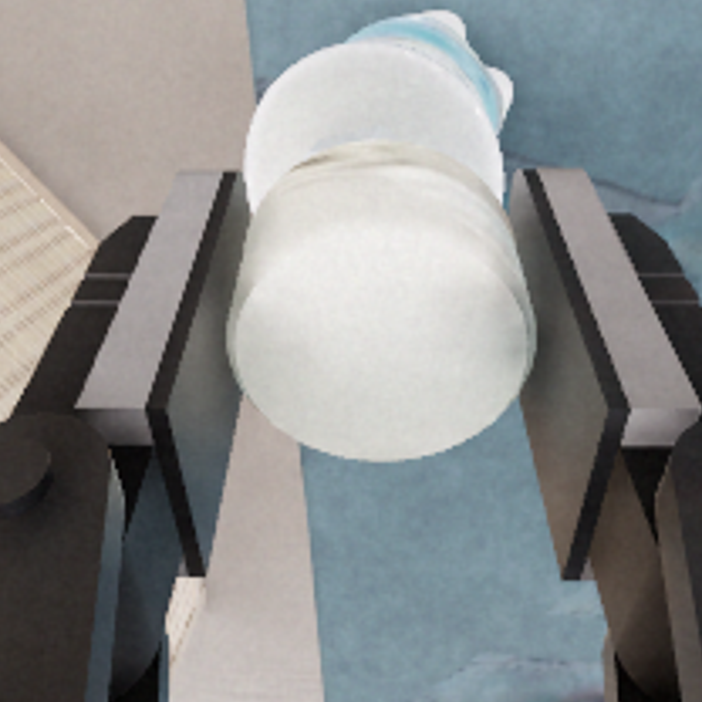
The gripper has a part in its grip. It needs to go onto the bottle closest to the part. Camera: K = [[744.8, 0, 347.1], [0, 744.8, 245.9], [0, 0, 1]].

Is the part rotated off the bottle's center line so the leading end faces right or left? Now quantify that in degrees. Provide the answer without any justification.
left, 7°
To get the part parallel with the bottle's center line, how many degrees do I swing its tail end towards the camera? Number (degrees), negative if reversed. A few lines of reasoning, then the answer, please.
Leading end at [379, 264]
10 mm back along its center line: [379, 315]
If it were straight, that would be at [373, 295]
The difference has a component of 18.0 px away from the camera
At about 8.78 px/mm, that's 18.0 / 8.78 = 2.1 mm
Its tail end leans asin(2.1 / 10) = 12° that way, so its leading end points towards the camera
So: 12
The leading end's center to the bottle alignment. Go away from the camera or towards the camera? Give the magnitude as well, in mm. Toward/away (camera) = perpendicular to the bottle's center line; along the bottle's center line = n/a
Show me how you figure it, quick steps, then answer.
Leading end at [379, 264], bottle at [358, 223]
Gap along the axis ≈ 25.7 mm
Pushed straight on, it lands at [390, 209]
Its miss has a component of 22.1 px towards the camera
Scale that way ≈ 6.37 px/mm
Offset = 22.1 / 6.37 = 3.5 mm
So: away, 3.5 mm
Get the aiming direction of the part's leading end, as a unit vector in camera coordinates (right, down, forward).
[0.03, -0.51, 0.86]
